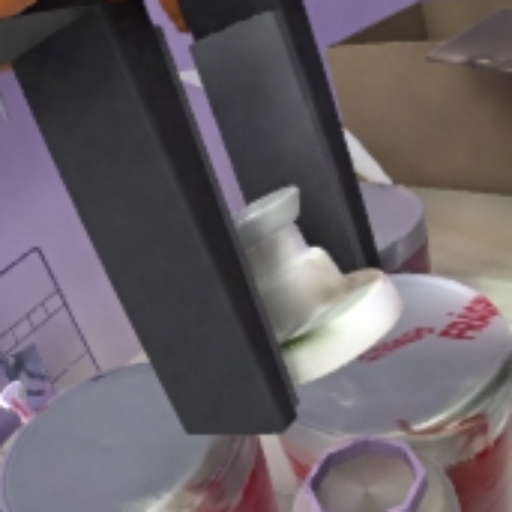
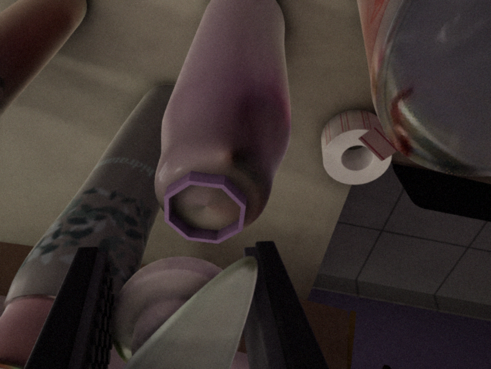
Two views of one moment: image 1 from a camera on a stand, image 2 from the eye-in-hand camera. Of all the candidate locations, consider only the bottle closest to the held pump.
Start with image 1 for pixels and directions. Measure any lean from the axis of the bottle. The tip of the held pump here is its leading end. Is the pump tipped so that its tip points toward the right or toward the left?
Its tip points toward the right.

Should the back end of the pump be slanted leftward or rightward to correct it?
It should be slanted rightward.

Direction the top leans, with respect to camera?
Away from the camera.
